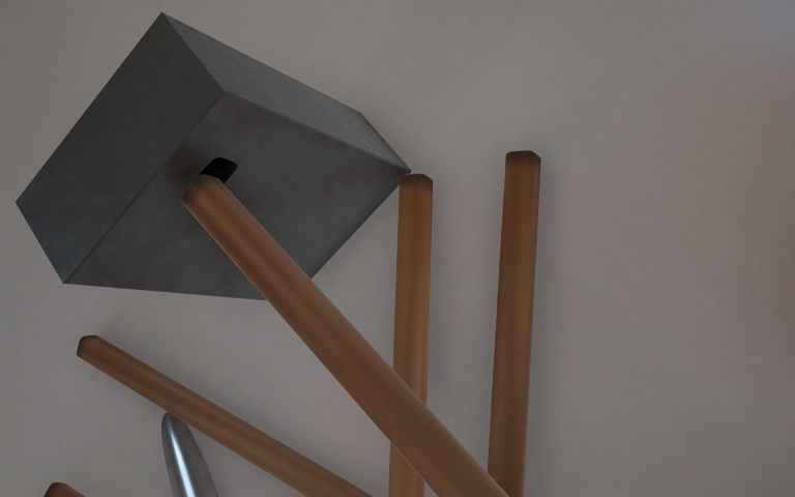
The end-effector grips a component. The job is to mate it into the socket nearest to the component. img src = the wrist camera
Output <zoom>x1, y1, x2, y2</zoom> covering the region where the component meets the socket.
<zoom>130, 120, 290, 280</zoom>
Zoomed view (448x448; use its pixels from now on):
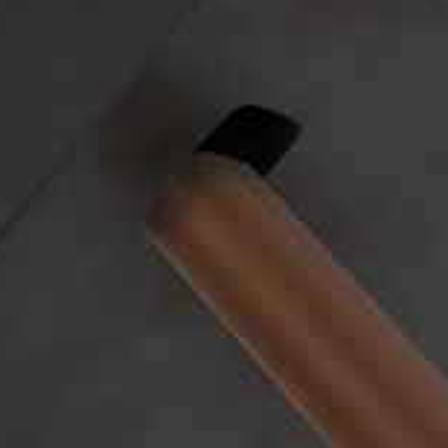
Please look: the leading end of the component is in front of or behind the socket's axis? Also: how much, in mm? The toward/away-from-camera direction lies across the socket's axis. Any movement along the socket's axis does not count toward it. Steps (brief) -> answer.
Leading end at (191, 191), socket at (240, 152)
Gap along the axis ≈ 2.2 mm
Pushed straight in, it lands at (176, 170)
Its miss has a component of 21.7 px toward the viewer
Scale that way ≈ 8.06 px/mm
Offset = 21.7 / 8.06 = 2.7 mm
So: In front, 2.7 mm
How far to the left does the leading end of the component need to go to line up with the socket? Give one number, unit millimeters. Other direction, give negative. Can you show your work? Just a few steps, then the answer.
Leading end at (191, 191), socket at (240, 152)
Gap along the axis ≈ 2.2 mm
Pushed straight in, it lands at (176, 170)
Its miss has a component of 62.2 px to the left
Scale that way ≈ 13.99 px/mm
Offset = 62.2 / 13.99 = 4.4 mm
So: -4.4
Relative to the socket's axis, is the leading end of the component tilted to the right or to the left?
Left
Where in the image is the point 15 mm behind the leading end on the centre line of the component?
(314, 329)
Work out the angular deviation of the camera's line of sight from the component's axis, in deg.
56°
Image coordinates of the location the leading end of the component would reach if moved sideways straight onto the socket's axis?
(255, 173)
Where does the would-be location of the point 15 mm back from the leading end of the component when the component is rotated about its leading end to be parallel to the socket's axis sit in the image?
(299, 340)
